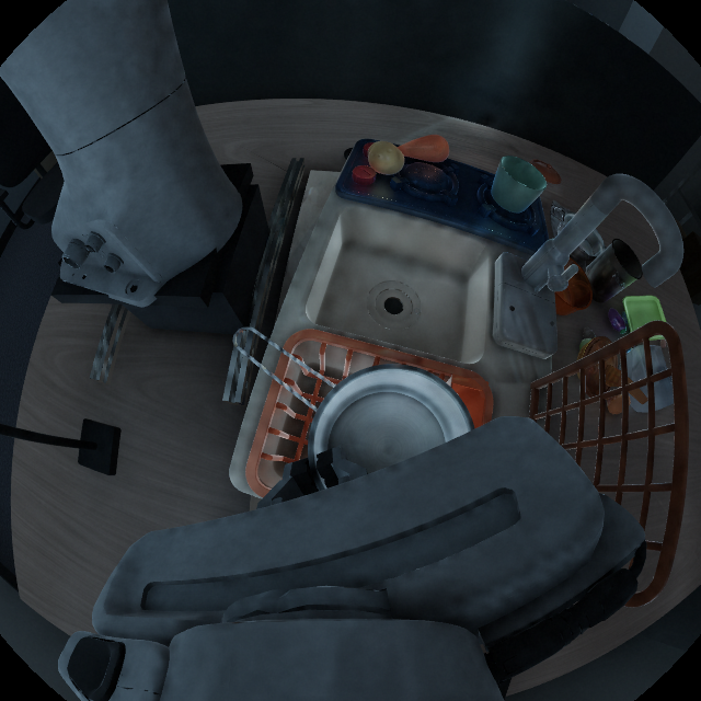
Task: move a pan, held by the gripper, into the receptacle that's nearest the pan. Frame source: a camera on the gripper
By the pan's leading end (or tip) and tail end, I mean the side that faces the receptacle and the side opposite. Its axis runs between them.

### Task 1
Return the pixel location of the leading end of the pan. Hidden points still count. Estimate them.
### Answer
(388, 450)
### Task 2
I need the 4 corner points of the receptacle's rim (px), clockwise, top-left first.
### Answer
(296, 332), (488, 382), (462, 530), (251, 484)
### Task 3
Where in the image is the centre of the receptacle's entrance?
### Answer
(379, 434)
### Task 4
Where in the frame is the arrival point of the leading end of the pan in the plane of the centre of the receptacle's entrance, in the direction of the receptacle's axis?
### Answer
(386, 450)
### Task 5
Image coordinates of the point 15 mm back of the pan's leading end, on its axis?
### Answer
(392, 448)
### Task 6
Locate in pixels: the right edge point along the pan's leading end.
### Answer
(451, 447)
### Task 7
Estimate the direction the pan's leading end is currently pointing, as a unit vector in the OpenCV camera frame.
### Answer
[-0.04, 0.37, 0.93]
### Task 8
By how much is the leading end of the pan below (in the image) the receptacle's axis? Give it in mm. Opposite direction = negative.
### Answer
10.8
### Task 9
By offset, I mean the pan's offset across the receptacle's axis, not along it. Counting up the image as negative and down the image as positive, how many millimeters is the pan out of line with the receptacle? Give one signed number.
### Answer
+10.8 mm
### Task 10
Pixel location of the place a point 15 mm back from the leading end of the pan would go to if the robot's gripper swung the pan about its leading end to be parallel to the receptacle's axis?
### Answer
(392, 449)
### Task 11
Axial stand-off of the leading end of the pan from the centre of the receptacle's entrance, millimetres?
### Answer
Can't tell exactly when looking along the axis: roughly 0 to 17 mm. A look from the side would help.
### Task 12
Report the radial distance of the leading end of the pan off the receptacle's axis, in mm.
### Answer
11.8
